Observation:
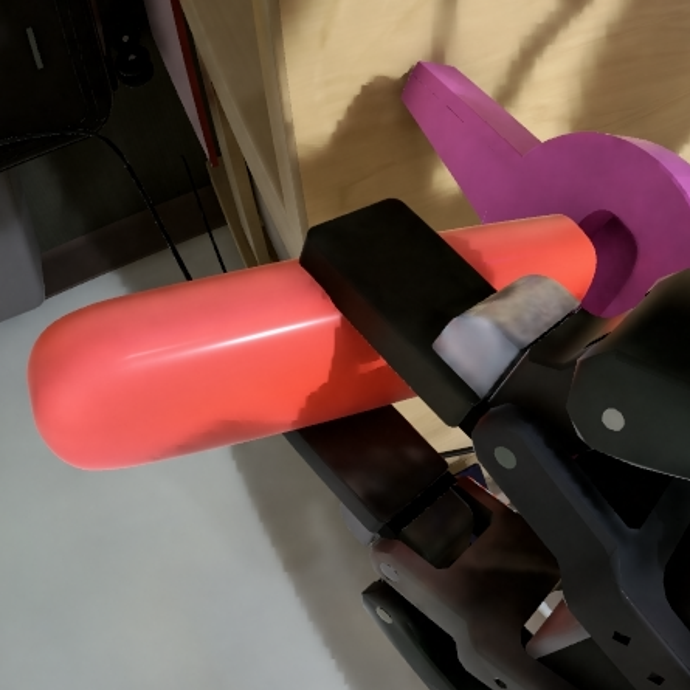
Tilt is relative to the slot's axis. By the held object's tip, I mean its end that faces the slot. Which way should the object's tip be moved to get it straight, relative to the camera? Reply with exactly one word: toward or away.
away

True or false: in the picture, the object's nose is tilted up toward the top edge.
True

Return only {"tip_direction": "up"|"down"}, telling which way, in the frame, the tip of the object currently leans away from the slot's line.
{"tip_direction": "up"}

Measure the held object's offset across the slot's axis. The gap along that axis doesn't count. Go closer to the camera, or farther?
Farther.

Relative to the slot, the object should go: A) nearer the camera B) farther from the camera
B

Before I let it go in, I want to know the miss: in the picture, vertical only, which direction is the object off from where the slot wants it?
Down

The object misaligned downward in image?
Yes

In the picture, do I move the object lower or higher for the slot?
Move it higher in the picture.
